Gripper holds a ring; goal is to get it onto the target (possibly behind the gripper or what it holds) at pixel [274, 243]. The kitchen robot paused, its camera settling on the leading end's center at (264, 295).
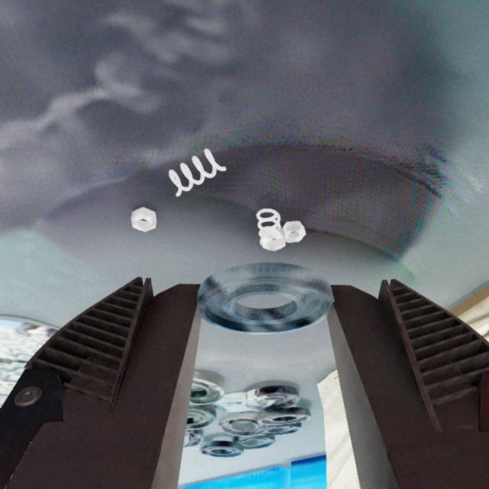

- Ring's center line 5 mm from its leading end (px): (264, 308)
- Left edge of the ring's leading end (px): (199, 299)
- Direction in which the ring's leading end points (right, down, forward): [0.00, -0.84, 0.55]
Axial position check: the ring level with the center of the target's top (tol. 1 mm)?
No
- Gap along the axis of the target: 23.1 mm
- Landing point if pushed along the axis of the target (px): (259, 247)
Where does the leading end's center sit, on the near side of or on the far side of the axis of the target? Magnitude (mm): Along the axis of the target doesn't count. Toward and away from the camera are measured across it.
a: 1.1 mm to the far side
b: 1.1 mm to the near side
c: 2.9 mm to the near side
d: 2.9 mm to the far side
a
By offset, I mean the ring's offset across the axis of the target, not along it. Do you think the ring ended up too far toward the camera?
No
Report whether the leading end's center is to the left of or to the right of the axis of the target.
Left
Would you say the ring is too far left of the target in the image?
Yes
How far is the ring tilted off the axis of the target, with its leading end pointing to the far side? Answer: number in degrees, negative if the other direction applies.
-8
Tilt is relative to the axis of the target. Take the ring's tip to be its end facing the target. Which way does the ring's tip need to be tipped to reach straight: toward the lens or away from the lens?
Away from the lens, by 8°.
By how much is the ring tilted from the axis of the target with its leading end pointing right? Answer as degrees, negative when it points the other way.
4
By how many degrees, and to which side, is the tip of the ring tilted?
4° to the right
